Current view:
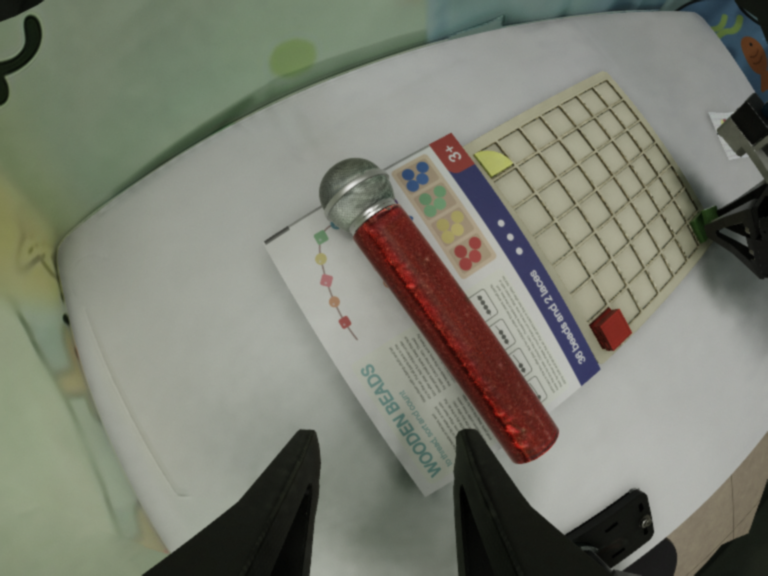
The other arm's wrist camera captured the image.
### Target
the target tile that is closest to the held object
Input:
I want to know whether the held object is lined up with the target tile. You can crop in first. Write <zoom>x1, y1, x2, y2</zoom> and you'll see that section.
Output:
<zoom>650, 180, 750, 280</zoom>
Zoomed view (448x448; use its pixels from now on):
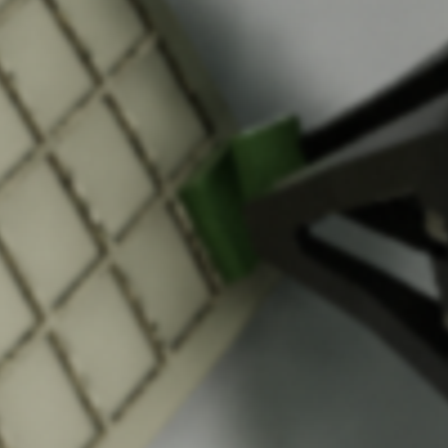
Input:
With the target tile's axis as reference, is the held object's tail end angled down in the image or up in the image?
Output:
down
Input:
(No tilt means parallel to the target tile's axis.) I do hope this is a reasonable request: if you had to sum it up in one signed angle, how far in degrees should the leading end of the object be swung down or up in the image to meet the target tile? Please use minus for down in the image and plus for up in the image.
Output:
-9°
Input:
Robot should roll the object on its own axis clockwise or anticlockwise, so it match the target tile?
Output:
anticlockwise
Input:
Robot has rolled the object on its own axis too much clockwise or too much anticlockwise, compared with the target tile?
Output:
clockwise
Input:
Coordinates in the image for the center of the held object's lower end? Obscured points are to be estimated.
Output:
(268, 180)
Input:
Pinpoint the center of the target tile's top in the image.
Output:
(244, 204)
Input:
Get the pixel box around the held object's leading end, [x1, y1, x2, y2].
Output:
[229, 116, 305, 247]
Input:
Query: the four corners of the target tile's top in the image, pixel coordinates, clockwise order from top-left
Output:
(240, 132), (289, 224), (248, 278), (197, 184)
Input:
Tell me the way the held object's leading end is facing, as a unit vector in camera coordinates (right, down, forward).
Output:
[-0.06, -0.04, 1.00]
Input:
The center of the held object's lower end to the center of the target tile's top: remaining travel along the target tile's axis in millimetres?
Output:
10 mm
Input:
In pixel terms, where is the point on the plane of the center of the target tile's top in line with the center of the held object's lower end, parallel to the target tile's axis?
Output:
(240, 191)
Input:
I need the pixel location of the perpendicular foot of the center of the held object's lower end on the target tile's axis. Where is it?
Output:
(272, 194)
